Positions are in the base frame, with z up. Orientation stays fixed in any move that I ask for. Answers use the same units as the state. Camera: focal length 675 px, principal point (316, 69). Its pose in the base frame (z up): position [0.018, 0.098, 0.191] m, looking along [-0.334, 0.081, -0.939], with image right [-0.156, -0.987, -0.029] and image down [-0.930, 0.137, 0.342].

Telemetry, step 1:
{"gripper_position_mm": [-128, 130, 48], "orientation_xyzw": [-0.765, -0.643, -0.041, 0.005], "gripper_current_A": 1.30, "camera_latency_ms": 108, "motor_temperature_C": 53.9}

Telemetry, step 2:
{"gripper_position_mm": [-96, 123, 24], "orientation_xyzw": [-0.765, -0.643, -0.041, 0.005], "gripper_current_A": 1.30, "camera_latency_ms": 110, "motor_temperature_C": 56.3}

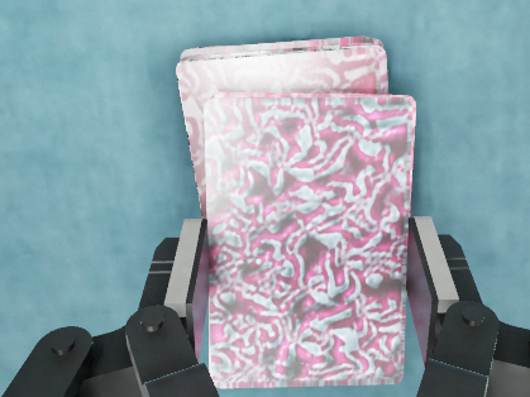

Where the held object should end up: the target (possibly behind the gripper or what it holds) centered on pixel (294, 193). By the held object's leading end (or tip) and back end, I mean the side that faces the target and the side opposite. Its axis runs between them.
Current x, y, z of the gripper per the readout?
[-96, 123, 24]

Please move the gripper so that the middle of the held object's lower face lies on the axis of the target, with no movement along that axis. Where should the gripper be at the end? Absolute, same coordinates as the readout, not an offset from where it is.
[-86, 127, 24]

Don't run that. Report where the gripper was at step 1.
[-128, 130, 48]

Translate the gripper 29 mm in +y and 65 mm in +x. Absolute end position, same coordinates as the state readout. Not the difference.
[-31, 152, 24]
